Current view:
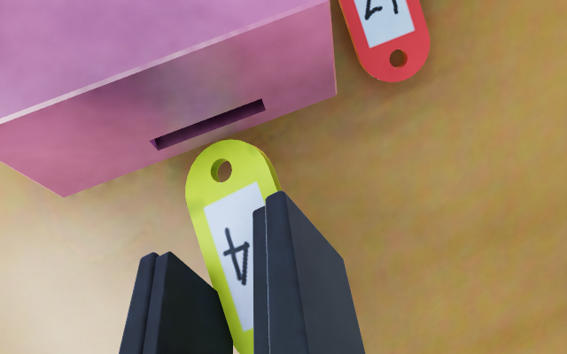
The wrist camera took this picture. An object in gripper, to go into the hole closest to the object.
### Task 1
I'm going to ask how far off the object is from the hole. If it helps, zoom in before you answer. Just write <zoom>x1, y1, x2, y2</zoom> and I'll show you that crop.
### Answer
<zoom>40, 60, 310, 330</zoom>
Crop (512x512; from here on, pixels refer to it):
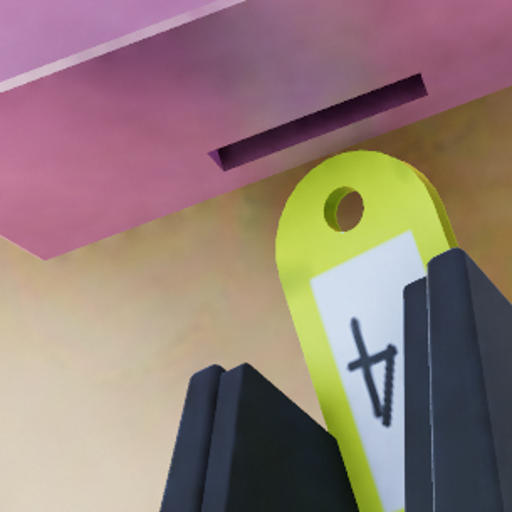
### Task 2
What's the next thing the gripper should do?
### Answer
Roll the object 19 degrees clockwise, as seen from its back end. Move the object 11.0 mm nearer to the camera. Then push it straight in.
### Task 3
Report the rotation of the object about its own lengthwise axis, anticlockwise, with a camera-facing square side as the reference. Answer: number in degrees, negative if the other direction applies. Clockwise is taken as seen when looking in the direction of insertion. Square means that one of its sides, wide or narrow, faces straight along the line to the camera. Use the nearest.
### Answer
25
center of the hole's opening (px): (319, 123)
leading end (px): (333, 161)
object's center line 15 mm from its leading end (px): (372, 278)
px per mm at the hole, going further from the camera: 3.9
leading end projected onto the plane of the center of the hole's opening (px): (332, 161)
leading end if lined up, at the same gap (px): (320, 123)
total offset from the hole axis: 11.0 mm
